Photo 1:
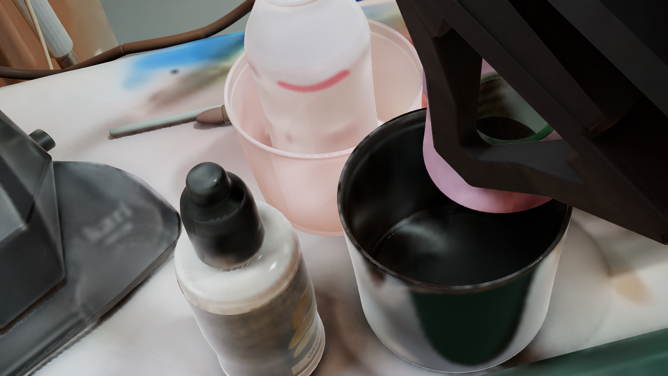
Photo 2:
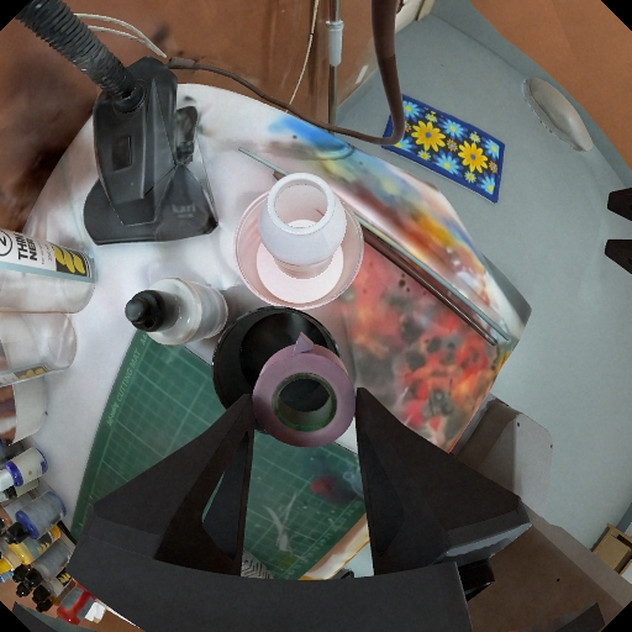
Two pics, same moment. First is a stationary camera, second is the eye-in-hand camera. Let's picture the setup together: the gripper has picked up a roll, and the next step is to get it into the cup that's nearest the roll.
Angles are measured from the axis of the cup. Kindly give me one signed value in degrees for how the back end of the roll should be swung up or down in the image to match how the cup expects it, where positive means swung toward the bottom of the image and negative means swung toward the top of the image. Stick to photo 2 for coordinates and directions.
-4°
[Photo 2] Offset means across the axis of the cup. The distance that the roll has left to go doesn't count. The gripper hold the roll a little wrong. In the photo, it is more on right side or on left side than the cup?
Right side
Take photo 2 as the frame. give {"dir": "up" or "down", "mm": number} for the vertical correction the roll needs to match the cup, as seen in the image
{"dir": "up", "mm": 5}
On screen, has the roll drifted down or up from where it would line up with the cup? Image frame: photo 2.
Down
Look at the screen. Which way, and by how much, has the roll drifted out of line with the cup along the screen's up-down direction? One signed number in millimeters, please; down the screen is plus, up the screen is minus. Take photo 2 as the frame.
+5 mm
